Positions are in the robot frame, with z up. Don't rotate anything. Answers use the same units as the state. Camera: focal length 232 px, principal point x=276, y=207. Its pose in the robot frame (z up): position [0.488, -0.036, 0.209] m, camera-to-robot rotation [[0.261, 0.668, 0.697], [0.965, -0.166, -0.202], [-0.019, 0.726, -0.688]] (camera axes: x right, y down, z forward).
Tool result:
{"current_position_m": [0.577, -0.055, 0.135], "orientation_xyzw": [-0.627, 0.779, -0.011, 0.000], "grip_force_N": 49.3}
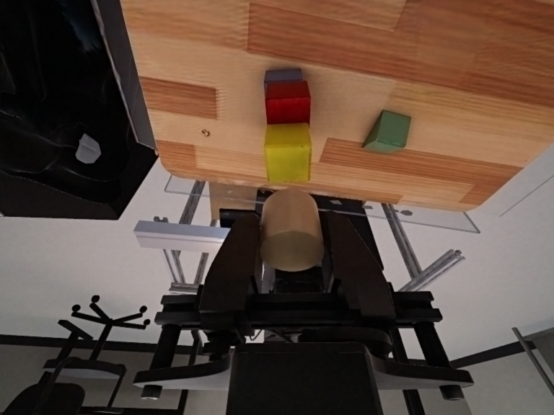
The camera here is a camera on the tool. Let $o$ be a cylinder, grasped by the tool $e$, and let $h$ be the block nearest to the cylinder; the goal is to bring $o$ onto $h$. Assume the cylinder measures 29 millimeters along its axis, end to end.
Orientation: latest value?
[-0.627, 0.779, -0.011, 0.000]
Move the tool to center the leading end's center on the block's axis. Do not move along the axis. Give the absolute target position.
[0.574, -0.055, 0.135]
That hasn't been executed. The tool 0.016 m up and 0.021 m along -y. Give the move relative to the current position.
[0.000, -0.021, 0.016]
